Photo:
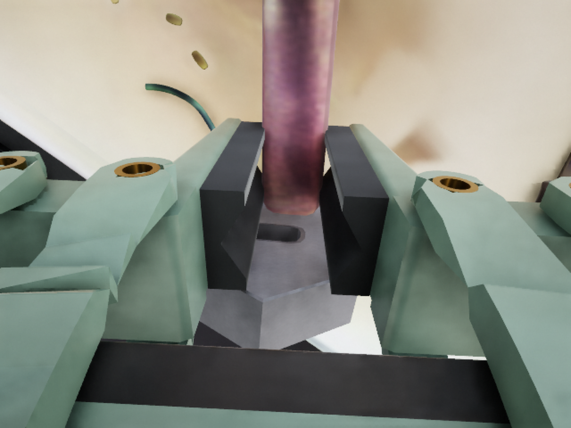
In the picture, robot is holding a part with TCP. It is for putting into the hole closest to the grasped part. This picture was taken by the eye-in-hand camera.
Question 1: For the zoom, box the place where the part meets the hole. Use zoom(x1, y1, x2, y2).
zoom(140, 0, 490, 350)
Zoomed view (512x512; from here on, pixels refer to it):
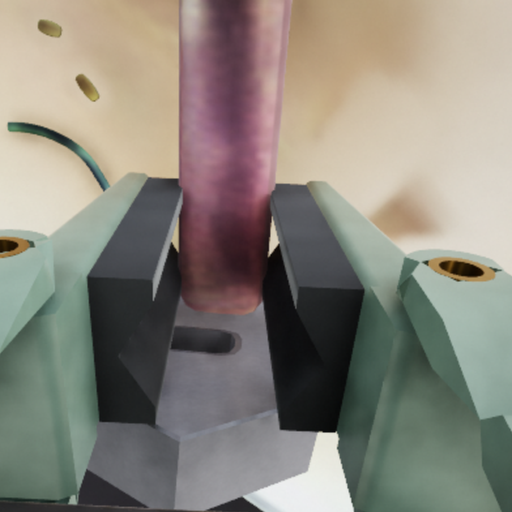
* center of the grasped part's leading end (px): [223, 310]
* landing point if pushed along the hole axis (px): [219, 341]
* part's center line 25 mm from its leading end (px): [228, 197]
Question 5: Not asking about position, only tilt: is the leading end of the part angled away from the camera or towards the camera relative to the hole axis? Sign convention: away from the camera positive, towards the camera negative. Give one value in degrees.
-1
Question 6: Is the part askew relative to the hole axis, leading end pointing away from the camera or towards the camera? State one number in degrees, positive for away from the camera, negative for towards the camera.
-1
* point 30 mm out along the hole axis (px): [204, 210]
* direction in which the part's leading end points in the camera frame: [-0.03, 0.88, 0.47]
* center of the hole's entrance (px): [193, 339]
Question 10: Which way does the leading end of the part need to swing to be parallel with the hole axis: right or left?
left
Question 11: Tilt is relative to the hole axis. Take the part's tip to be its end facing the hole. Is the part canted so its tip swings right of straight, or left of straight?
Right
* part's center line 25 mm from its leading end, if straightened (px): [236, 198]
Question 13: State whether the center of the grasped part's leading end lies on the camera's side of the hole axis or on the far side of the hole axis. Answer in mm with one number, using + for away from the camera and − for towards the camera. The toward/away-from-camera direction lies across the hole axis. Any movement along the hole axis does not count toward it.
0.5
